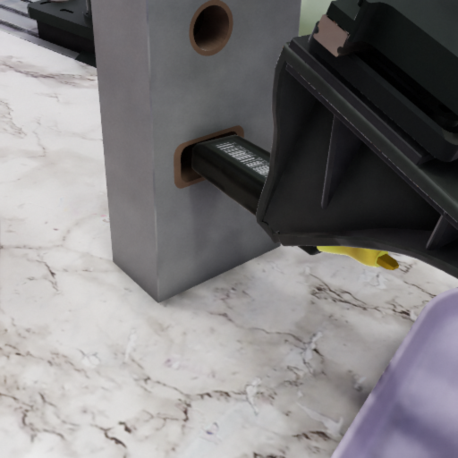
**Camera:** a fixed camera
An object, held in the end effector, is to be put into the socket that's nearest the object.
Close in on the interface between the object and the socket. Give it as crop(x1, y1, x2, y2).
crop(140, 60, 290, 210)
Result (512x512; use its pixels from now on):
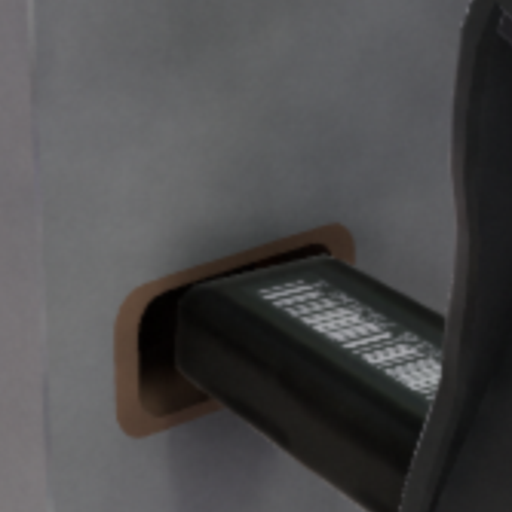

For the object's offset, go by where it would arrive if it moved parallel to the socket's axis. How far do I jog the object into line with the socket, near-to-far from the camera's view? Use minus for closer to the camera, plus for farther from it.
+1.7 mm

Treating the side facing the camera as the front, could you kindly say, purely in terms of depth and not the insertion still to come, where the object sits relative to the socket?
In front of it

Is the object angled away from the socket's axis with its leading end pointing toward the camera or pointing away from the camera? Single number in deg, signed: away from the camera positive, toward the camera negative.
1

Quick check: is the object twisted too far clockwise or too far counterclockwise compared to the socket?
clockwise

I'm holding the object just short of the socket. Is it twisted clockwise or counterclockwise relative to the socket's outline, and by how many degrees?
Clockwise, 4 degrees.

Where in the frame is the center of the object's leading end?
(250, 309)

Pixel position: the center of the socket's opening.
(238, 329)

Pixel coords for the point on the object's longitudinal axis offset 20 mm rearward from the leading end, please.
(351, 374)

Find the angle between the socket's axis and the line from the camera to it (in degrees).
46

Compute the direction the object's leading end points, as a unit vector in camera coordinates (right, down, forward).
[-0.61, -0.46, 0.65]

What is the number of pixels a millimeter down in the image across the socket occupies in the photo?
8.1

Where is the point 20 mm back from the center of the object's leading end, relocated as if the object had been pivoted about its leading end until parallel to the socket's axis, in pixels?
(355, 372)

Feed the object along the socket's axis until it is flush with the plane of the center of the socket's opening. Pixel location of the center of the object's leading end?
(242, 304)
